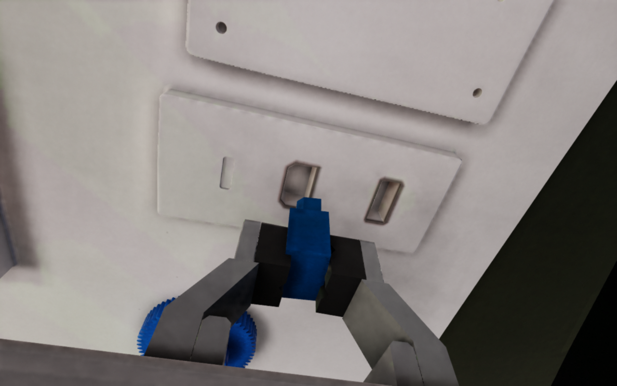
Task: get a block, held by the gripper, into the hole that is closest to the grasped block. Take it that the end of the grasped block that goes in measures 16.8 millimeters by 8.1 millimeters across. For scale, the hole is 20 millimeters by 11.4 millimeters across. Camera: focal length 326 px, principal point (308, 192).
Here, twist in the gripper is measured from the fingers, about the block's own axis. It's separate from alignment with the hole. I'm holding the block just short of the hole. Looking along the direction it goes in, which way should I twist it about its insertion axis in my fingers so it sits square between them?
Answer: Clockwise
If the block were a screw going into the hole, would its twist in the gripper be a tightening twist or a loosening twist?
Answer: It would be a loosening twist of 5 degrees.
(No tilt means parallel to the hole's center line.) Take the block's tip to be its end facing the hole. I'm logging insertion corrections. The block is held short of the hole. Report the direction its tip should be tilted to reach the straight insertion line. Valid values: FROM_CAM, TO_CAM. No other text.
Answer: FROM_CAM
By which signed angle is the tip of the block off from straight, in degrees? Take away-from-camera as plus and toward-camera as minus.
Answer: -6°
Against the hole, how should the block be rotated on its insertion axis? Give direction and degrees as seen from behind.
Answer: Clockwise 6°
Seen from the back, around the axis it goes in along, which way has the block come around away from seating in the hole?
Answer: Counterclockwise
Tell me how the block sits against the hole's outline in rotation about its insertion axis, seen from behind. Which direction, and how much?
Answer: Counterclockwise, 6 degrees
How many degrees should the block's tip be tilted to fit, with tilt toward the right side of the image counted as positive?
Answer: -5°
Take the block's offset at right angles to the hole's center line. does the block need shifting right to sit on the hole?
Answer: no
